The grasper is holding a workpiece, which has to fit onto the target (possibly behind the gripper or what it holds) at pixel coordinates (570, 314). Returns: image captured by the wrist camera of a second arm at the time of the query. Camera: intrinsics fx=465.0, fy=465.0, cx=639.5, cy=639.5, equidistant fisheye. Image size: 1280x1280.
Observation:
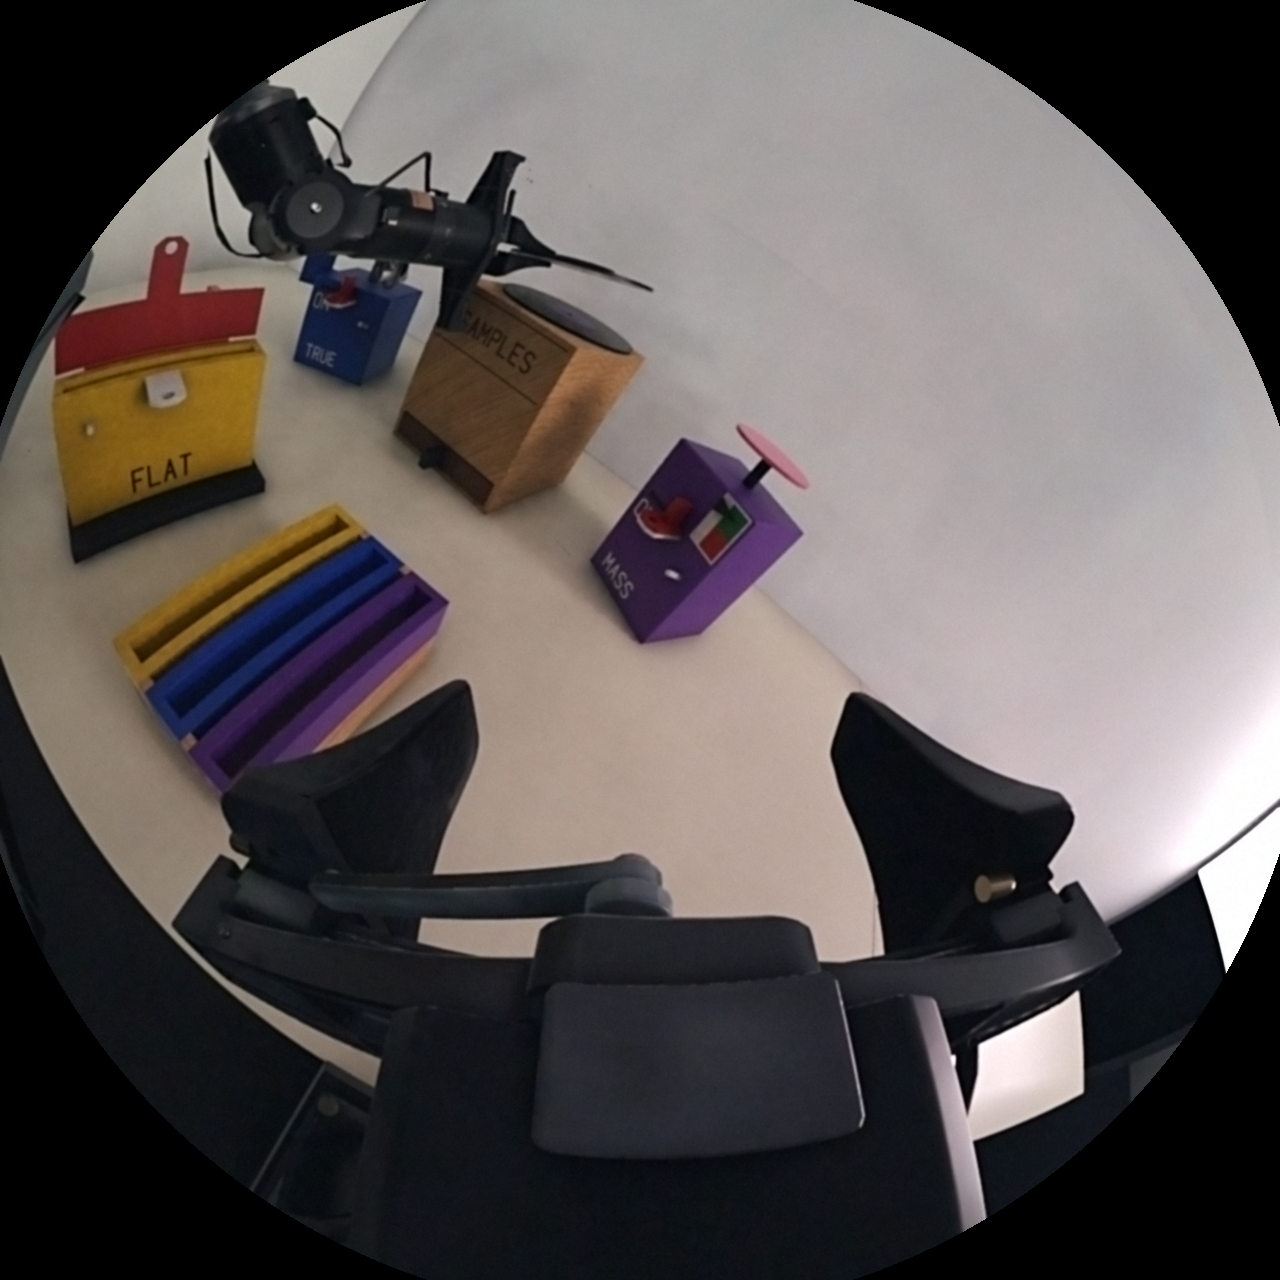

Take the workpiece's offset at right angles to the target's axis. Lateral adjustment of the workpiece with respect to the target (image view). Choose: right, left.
Right
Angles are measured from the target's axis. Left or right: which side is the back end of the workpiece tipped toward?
Left
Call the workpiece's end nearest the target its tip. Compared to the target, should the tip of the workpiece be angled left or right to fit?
Left.
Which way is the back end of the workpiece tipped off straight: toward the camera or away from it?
The back end is tipped away from the camera.
